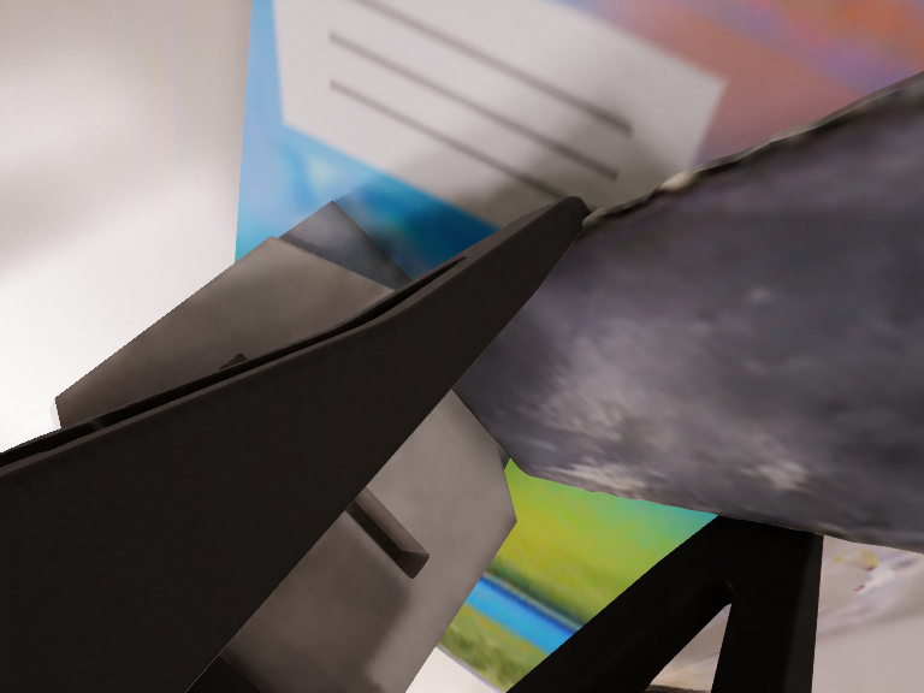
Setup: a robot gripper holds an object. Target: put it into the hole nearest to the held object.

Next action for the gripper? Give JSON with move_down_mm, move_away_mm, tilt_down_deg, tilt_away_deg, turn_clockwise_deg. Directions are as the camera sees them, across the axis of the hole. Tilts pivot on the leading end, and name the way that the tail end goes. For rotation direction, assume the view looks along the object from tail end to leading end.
{"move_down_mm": 10.6, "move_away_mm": -32.8, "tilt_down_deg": -5, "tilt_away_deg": 8, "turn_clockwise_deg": 1}
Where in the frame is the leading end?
[459, 395]
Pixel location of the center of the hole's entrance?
[329, 471]
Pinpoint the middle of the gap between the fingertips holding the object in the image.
[679, 373]
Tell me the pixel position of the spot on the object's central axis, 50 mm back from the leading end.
[607, 387]
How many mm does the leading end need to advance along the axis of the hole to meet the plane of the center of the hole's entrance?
1.1 mm
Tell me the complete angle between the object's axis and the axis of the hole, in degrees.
9°
